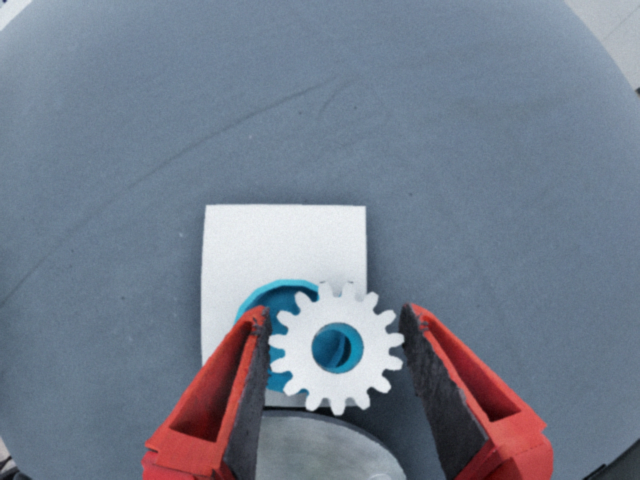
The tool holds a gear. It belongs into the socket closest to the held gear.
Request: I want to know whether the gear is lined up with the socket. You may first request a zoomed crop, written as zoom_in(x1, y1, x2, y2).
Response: zoom_in(140, 130, 470, 460)
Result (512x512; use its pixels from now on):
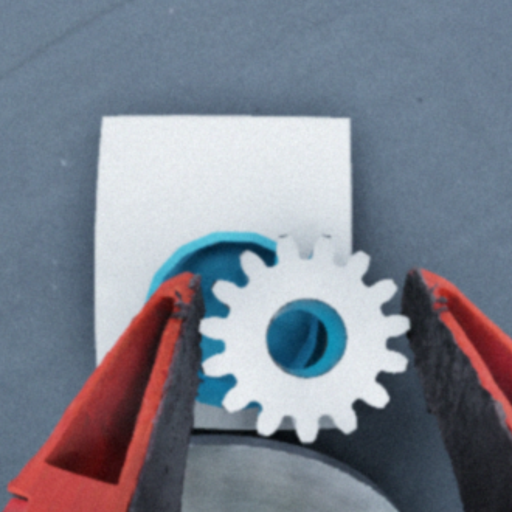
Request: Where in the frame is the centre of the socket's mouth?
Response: [234, 323]
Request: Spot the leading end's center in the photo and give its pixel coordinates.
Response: [297, 339]
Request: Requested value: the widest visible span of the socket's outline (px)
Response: 166 px
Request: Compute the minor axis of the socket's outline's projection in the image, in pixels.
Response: 160 px
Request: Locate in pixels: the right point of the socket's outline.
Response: [319, 323]
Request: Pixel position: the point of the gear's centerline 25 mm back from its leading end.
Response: [306, 338]
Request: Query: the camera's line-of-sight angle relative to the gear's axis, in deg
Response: 4°
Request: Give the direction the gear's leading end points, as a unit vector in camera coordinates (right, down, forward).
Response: [-0.03, 0.38, 0.92]
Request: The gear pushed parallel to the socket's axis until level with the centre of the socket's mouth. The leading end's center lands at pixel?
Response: [294, 331]
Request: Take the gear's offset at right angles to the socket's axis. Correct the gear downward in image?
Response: No
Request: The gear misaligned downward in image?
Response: Yes
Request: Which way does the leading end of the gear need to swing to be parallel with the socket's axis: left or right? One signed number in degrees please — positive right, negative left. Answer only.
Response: 0
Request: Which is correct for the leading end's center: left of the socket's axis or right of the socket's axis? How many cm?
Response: Right, 1.61 cm
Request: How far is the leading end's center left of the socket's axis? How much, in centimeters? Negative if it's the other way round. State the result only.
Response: -1.61
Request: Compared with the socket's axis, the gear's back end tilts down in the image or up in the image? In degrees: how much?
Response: Up, 14°
